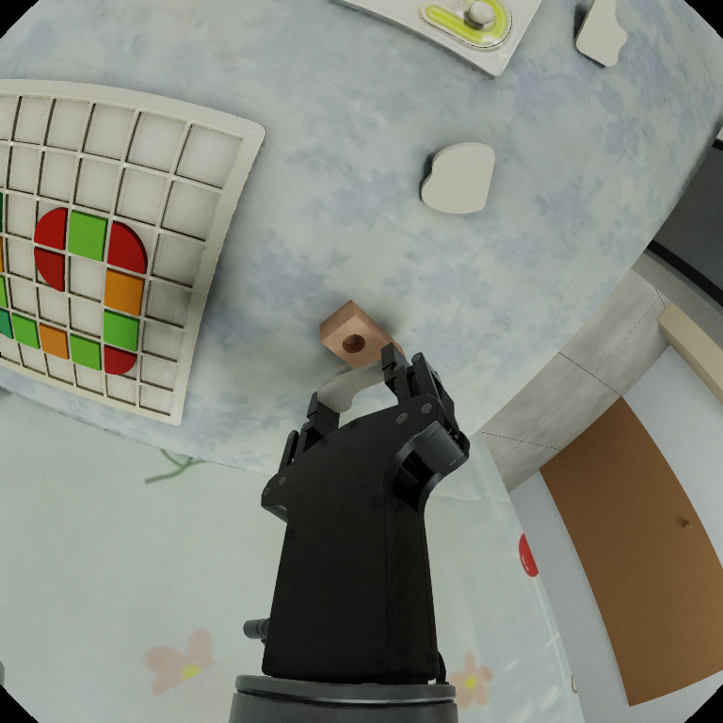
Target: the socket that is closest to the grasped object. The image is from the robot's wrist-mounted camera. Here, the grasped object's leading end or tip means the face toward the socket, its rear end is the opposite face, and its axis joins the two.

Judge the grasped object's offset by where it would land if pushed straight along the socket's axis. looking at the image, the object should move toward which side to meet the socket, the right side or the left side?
the right side

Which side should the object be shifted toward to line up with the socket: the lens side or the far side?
the lens side

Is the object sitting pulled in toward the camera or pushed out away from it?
Pushed out away from the camera, 2.9 mm.

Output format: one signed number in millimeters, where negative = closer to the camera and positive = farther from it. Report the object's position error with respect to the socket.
2.9
